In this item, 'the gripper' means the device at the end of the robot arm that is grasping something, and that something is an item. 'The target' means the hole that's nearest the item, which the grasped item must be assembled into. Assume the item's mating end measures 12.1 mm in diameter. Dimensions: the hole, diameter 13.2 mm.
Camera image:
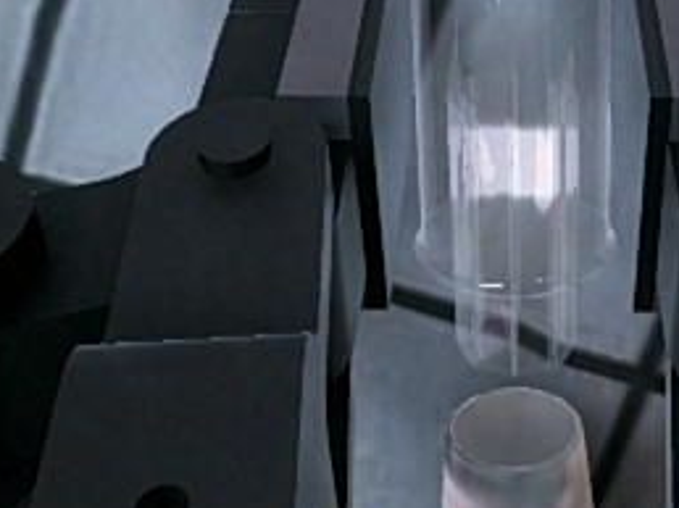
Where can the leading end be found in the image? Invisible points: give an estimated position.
(516, 340)
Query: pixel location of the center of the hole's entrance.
(514, 426)
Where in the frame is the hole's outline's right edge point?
(576, 424)
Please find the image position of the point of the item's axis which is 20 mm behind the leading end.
(513, 177)
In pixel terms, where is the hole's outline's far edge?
(512, 389)
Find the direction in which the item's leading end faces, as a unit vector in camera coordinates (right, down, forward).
[0.02, 0.91, 0.42]
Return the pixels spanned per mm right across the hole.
9.3
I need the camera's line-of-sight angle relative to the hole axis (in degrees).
53 degrees
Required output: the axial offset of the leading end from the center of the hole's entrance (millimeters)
9 mm
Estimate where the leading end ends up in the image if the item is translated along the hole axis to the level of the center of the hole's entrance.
(519, 406)
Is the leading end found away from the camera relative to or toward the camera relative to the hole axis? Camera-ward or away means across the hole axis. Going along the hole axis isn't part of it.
away
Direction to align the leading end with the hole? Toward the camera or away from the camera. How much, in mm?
toward, 4 mm
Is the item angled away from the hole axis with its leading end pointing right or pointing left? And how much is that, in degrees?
left, 1 degree
